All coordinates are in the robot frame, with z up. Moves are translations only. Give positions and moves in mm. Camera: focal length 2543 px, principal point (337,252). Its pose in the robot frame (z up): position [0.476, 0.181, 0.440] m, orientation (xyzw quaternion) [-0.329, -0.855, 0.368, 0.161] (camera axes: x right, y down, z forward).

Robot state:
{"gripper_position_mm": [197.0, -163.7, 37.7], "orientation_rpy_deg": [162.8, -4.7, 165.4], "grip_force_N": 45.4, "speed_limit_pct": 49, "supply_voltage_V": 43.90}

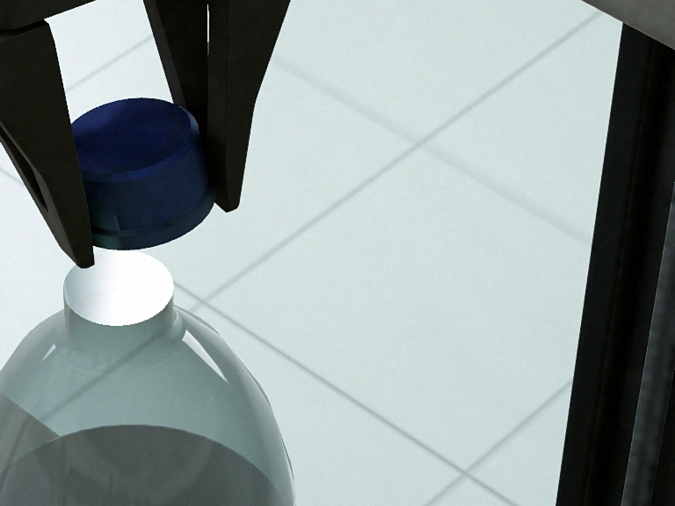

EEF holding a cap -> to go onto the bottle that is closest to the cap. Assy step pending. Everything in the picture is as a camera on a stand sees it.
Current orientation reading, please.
[162.8, -4.7, 165.4]
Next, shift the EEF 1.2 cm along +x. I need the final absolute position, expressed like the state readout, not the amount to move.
[209.0, -163.7, 37.7]
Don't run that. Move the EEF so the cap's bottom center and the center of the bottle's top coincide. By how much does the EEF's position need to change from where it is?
[11.2, 4.5, -16.6]
